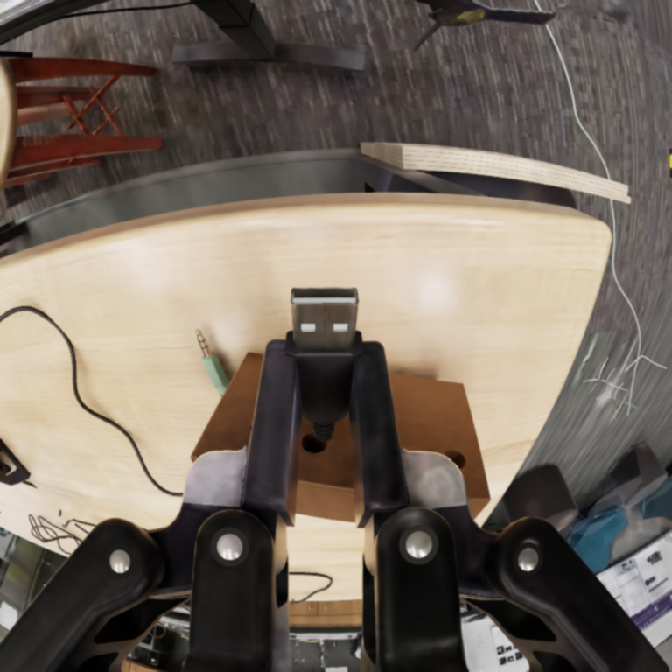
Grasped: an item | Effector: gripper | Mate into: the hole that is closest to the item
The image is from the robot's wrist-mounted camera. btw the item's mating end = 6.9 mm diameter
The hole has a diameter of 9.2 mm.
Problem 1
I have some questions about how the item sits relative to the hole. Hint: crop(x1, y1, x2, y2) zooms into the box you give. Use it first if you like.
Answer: crop(230, 340, 400, 510)
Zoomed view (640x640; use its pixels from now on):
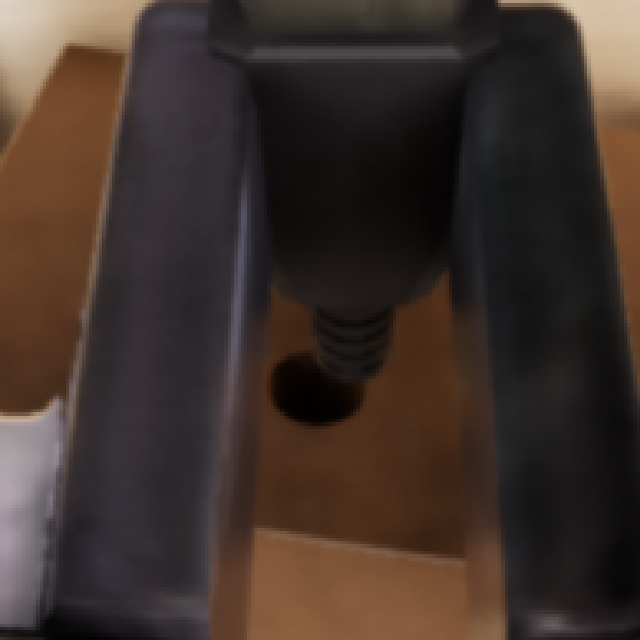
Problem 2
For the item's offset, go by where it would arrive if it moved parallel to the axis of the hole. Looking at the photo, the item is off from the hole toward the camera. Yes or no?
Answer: Yes
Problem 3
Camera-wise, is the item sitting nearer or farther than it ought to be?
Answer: nearer
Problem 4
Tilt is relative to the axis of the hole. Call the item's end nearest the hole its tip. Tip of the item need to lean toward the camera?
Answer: Yes
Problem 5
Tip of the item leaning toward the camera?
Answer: No
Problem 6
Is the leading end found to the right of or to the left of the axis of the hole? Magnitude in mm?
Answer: 3 mm right
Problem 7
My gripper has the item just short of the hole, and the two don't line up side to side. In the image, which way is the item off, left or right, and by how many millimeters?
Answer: Right, 3 mm
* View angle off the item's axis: 24.9°
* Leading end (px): [352, 351]
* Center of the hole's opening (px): [316, 387]
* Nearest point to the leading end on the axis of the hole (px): [324, 297]
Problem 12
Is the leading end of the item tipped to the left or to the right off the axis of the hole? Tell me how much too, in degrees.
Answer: 3.0° right
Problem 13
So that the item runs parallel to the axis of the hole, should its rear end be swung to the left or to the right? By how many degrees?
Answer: 3.0° right
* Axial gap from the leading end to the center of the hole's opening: 13 mm
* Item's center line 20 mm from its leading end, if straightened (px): [372, 174]
